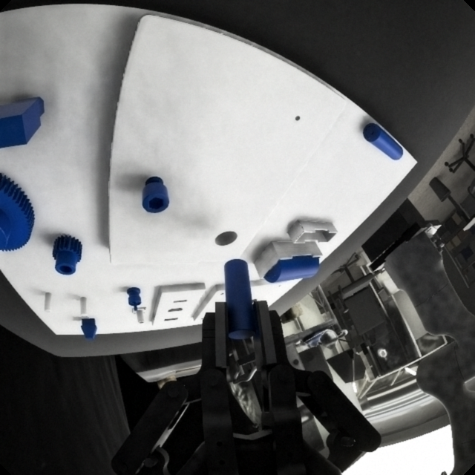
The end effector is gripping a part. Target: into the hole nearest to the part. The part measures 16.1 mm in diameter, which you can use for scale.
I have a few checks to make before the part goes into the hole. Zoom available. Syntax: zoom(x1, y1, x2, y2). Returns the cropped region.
zoom(140, 170, 310, 340)
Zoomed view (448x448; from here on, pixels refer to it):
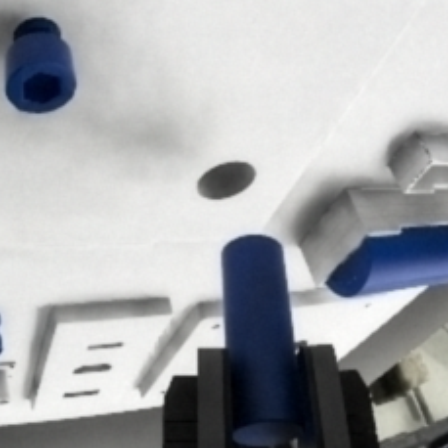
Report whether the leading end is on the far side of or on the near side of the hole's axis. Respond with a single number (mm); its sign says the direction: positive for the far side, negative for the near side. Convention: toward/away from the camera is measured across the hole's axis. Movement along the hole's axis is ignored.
0.2
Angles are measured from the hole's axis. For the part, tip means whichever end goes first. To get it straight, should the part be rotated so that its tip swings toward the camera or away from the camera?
Toward the camera
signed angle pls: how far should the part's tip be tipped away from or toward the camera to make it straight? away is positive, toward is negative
-12°
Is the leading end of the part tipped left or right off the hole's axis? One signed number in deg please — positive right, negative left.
12
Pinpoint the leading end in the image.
[252, 252]
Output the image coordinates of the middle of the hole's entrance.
[226, 181]
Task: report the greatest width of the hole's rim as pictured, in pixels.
61 px
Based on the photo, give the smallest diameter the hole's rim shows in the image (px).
33 px
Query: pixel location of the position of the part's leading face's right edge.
[283, 247]
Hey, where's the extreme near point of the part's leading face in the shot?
[246, 233]
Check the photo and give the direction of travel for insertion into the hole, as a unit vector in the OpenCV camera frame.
[-0.31, -0.78, 0.54]
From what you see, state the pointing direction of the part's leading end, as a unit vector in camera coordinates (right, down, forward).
[-0.07, -0.71, 0.70]
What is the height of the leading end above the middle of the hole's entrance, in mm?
23.1 mm
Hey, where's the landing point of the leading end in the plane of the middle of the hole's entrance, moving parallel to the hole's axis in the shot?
[226, 181]
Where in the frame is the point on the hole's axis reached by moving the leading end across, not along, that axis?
[252, 252]
